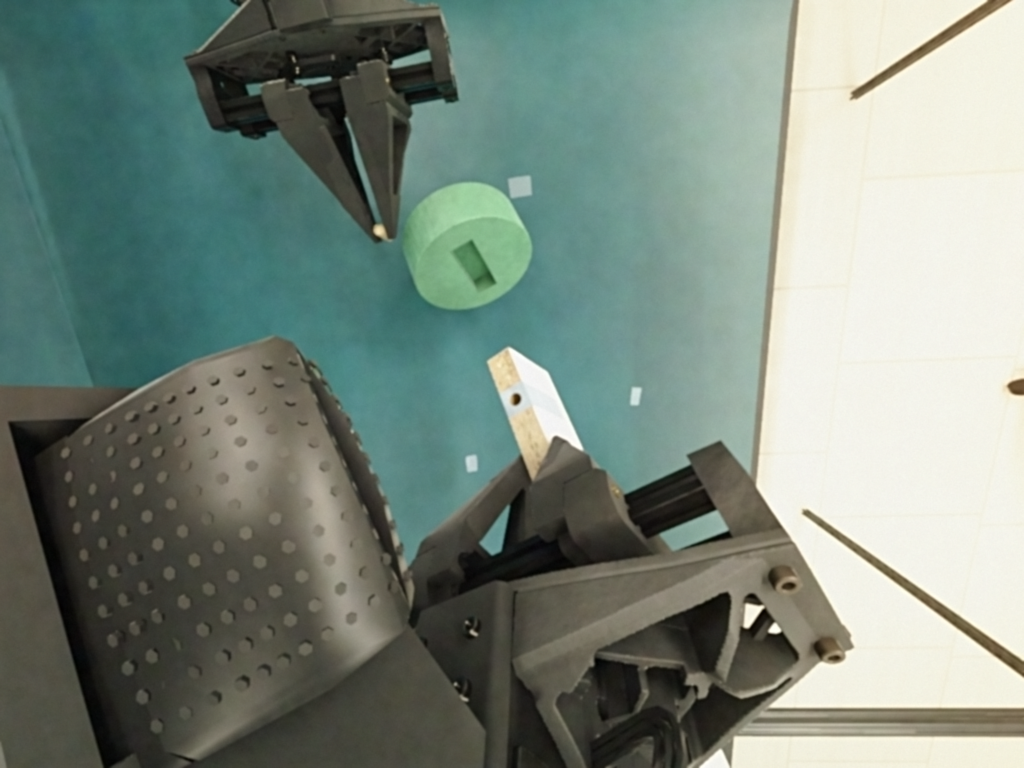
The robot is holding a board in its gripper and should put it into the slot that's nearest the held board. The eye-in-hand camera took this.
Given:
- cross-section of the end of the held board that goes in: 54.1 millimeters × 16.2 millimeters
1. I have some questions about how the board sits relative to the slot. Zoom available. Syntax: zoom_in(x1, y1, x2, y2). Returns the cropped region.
zoom_in(260, 110, 610, 460)
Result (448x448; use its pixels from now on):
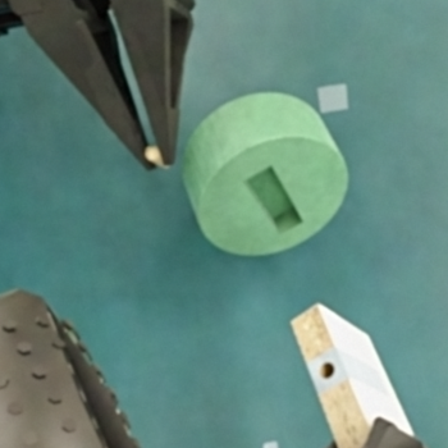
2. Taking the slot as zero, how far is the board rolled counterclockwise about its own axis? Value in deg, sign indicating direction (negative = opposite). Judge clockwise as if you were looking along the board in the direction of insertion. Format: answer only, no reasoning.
13.7
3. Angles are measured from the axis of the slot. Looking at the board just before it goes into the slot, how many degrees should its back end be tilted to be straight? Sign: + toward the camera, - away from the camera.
-4.4°
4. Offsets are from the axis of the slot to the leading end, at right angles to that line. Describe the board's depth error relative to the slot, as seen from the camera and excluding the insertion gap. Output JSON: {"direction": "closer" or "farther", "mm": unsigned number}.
{"direction": "farther", "mm": 1.7}
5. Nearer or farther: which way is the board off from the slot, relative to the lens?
Farther
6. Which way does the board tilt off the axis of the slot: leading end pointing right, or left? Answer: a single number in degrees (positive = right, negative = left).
1.3
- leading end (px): (332, 329)
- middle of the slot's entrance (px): (275, 203)
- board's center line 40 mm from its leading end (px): (360, 396)
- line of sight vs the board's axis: 60.8°
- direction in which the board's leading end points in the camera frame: [-0.33, -0.82, 0.46]
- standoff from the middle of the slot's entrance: 8.96 cm
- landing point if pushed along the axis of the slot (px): (276, 205)
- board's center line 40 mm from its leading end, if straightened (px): (363, 397)
